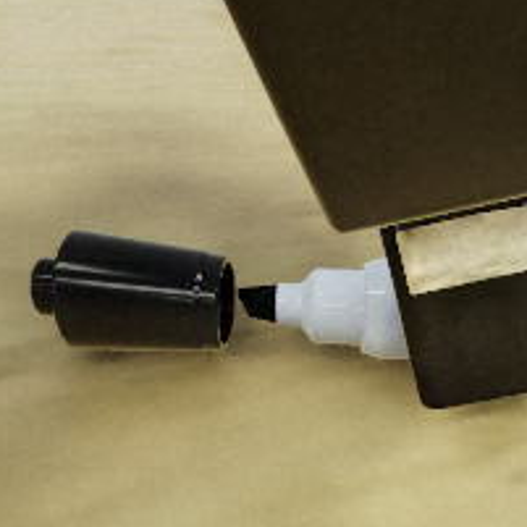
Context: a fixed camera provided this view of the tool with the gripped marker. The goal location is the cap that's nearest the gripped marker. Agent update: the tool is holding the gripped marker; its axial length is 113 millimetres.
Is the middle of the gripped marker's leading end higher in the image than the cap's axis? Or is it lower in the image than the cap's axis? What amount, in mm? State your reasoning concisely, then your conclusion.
Leading end at [236, 298], cap at [226, 303]
Gap along the axis ≈ 1.0 mm
Pushed straight in, it lands at [229, 297]
Its miss has a component of 6.3 px up in the image
Scale that way ≈ 6.24 px/mm
Offset = 6.3 / 6.24 = 1.0 mm
Final answer: Higher, 1.0 mm

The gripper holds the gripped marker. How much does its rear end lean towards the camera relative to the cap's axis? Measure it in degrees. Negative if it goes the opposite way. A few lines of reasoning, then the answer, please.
If it were straight, the gripped marker would be seen about 80° from end-on
It's seen about 82° from end-on
Its rear end leans 82 - 80 = 2° farther from the camera, so its leading end points closer to the camera
Final answer: -2

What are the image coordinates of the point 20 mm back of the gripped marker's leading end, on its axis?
[358, 303]

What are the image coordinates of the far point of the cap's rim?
[234, 304]

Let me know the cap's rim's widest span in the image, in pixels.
82 px

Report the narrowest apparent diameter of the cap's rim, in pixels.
16 px

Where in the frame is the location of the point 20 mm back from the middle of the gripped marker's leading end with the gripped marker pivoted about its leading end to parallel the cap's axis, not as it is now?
[358, 309]

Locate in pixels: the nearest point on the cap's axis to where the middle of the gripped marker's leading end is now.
[233, 304]
